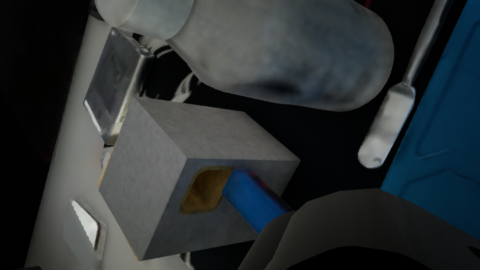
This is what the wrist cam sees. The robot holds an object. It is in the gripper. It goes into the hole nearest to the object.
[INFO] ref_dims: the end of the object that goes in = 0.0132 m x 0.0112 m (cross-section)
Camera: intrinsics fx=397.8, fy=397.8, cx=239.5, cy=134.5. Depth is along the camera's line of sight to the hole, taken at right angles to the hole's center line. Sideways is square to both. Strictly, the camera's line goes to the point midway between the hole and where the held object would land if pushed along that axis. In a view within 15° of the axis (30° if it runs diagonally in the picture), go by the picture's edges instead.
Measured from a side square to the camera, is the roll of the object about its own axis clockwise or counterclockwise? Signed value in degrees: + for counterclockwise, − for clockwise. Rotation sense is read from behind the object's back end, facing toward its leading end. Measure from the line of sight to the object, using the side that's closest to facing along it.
32.0
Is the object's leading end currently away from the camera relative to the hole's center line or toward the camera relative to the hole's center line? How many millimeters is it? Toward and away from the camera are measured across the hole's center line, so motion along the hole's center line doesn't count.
away, 5.9 mm
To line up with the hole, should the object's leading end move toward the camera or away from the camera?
toward
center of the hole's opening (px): (207, 190)
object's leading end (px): (234, 180)
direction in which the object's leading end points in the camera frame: [-0.58, -0.52, 0.63]
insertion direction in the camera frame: [-0.58, -0.53, 0.62]
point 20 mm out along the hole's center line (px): (237, 225)
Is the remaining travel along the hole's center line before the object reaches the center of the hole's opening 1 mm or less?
yes
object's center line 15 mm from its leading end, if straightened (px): (257, 204)
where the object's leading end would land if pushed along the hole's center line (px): (233, 178)
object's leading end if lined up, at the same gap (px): (208, 191)
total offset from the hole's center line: 11.8 mm
